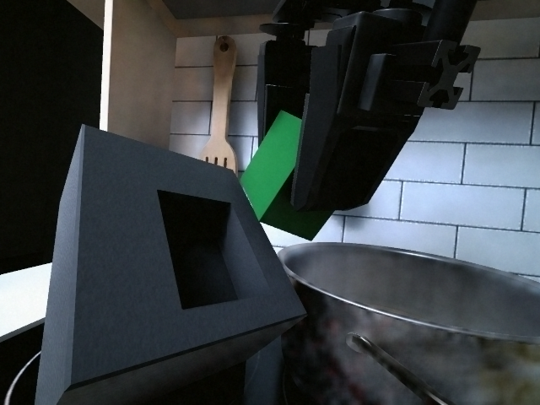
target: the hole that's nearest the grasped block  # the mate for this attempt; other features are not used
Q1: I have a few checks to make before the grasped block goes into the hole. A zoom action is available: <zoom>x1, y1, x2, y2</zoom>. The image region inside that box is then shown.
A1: <zoom>80, 120, 360, 400</zoom>
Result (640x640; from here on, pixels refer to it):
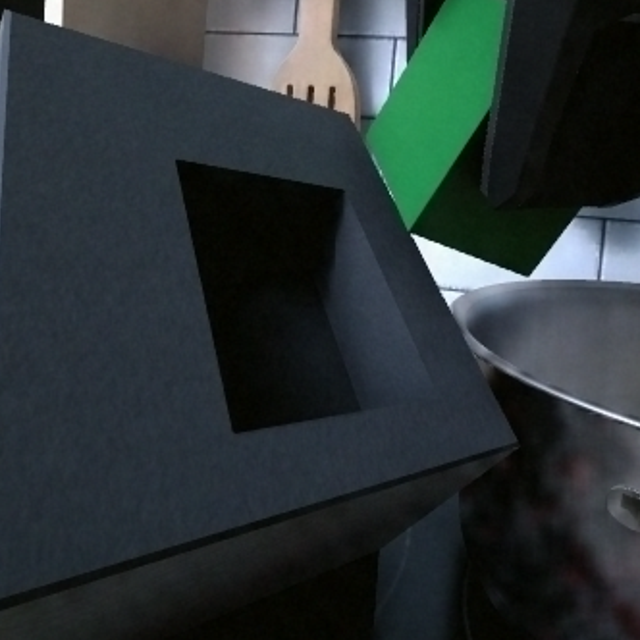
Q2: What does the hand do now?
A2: Swing the grasped block's rear end 6.6° right and 9.1° towards the camera, pivoting on its leading end. Turn it 18.2° counterclockwise, as seen from its rear end. Move the grasped block 9 mm left and 33 mm towards the camera. Then guide it straight in.
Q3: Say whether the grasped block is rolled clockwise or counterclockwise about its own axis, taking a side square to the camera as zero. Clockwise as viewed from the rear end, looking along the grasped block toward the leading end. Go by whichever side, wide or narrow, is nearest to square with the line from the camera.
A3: counterclockwise
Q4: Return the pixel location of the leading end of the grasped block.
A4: [439, 201]
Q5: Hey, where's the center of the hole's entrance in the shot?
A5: [305, 276]
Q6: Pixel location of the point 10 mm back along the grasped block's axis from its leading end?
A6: [467, 159]
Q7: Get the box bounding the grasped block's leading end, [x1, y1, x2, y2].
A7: [364, 136, 528, 278]
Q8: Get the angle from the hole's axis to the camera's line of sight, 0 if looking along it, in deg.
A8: 48.8
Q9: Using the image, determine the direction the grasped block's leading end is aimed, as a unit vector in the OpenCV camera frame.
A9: [-0.52, 0.80, 0.29]
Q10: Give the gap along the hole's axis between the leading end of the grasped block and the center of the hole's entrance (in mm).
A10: 7
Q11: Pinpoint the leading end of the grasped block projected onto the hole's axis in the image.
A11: [329, 244]
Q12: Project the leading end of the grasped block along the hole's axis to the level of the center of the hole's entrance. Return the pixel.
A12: [418, 225]
